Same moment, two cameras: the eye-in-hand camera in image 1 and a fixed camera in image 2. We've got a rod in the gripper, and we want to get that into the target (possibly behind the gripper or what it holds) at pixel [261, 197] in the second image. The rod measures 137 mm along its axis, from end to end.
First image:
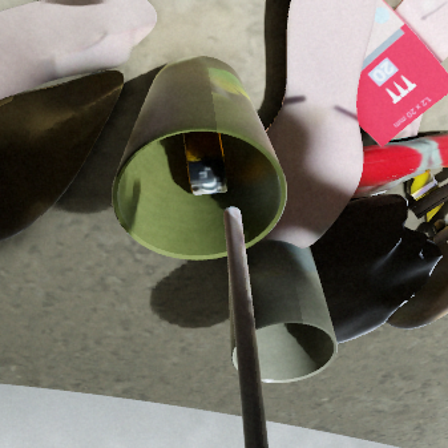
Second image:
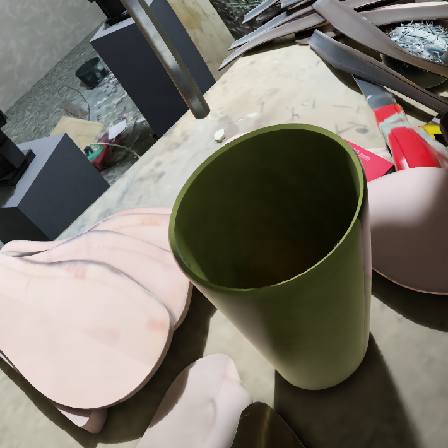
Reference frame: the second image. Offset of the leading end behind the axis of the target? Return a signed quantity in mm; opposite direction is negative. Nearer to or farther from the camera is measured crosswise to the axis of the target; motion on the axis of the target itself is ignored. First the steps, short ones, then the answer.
The second image: leading end at (203, 114), target at (261, 197)
The first image: leading end at (231, 211), target at (199, 200)
Let g be the gap along the axis, d the offset away from the second image's camera, and s the offset to the right in the second image
s ≈ -4.4 mm
In the second image it looks 33.0 mm out along the axis: 0.71 g + 0.7 d + 0.01 s = 33.0
In the first image it looks 4.7 mm out along the axis: 0.58 g - 0.51 d + 0.64 s = 4.7
Solving: g = 28.8 mm, d = 18.0 mm
Answer: 18.0

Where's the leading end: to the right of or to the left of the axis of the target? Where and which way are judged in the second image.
Left

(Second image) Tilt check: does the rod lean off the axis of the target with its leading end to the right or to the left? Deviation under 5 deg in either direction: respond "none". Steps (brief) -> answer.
Leading end at (203, 114)
30 mm back along its center line: (160, 42)
If it were straight, that would be at (158, 42)
The difference has a component of 1.6 px to the right
At about 3.21 px/mm, that's 1.6 / 3.21 = 0.5 mm
Its rear end leans asin(0.5 / 30) = 1° that way, so its leading end points to the left
Answer: none
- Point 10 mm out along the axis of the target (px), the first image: (200, 213)
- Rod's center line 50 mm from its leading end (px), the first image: (243, 311)
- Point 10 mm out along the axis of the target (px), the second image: (251, 177)
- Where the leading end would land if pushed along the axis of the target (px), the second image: (235, 172)
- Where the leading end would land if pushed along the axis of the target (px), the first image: (227, 172)

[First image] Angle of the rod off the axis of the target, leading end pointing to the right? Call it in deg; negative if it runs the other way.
0
